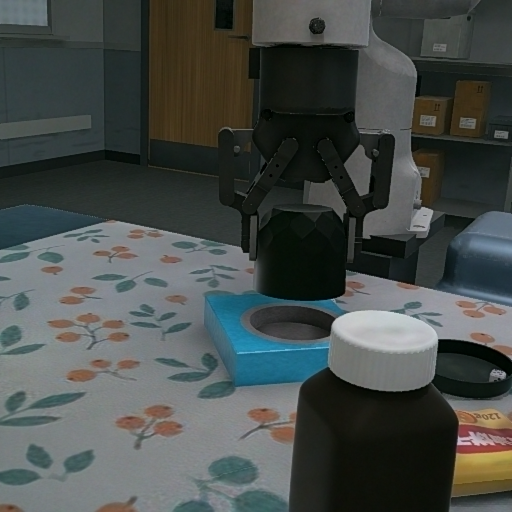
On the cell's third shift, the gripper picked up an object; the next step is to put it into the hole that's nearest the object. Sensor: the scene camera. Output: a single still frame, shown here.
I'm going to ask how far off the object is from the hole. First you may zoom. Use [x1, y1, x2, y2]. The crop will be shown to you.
[220, 150, 460, 390]
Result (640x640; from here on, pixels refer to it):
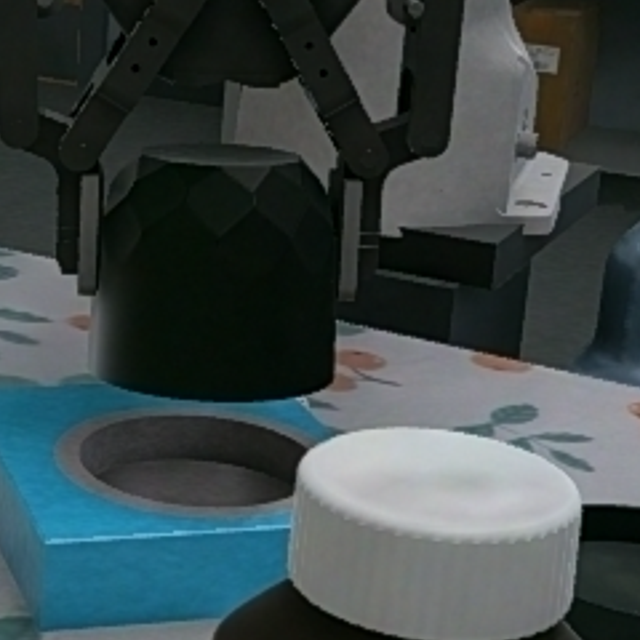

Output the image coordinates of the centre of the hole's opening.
(198, 458)

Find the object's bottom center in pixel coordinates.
(210, 369)

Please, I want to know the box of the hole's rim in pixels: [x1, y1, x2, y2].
[78, 415, 318, 507]

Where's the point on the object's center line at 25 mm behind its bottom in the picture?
(214, 290)

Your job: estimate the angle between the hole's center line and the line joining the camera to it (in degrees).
67.9

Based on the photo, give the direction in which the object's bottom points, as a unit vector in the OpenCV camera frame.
[-0.03, 0.98, 0.21]

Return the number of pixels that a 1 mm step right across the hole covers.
3.1

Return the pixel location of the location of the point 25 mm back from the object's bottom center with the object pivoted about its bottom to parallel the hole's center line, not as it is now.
(215, 292)

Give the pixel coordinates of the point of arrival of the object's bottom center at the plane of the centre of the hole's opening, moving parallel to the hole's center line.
(202, 475)

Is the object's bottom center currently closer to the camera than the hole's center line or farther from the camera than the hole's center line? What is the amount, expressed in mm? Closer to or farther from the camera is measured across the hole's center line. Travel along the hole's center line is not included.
Unclear from this view: somewhere between 21.0 mm closer and 11.0 mm closer. A closer look or another angle would help.

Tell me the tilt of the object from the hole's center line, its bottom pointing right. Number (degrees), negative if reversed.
1.4

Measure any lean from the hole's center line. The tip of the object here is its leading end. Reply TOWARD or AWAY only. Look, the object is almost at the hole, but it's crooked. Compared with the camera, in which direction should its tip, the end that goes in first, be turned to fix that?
AWAY
